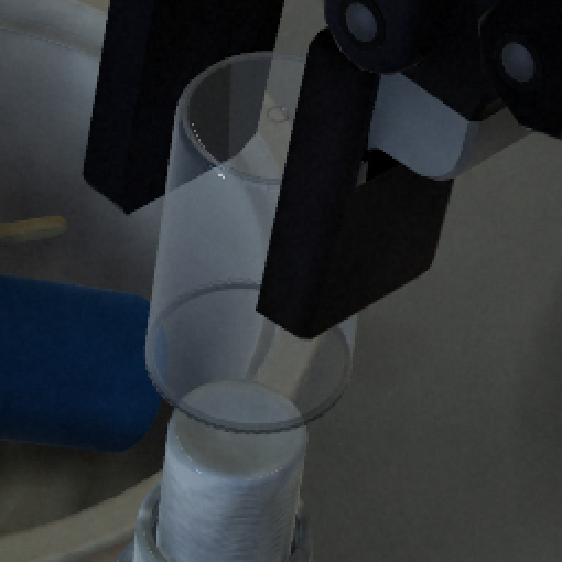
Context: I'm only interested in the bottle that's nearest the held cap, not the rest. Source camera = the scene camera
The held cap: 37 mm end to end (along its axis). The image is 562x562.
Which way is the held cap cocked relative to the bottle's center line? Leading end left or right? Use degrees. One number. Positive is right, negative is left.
-0.5

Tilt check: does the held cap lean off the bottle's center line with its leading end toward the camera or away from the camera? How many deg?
away, 0.3°

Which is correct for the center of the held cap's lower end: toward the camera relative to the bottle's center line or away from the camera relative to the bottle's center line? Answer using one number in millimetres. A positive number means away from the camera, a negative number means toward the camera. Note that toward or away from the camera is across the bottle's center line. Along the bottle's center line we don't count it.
-3.1

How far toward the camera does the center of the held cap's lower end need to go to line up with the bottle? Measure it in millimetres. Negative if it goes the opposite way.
-3.1

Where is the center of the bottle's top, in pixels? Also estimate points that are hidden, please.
[238, 426]

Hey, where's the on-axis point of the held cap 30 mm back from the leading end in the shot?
[272, 162]

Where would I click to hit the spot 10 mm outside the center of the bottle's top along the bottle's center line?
[244, 367]

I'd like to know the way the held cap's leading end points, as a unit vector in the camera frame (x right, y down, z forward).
[-0.06, 0.67, 0.74]

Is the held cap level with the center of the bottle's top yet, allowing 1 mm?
no

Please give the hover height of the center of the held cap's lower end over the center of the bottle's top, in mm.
14.8 mm

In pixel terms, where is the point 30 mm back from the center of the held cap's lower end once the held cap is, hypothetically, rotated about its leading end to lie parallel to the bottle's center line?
[269, 160]

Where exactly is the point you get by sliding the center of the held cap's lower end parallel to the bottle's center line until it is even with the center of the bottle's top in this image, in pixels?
[238, 447]
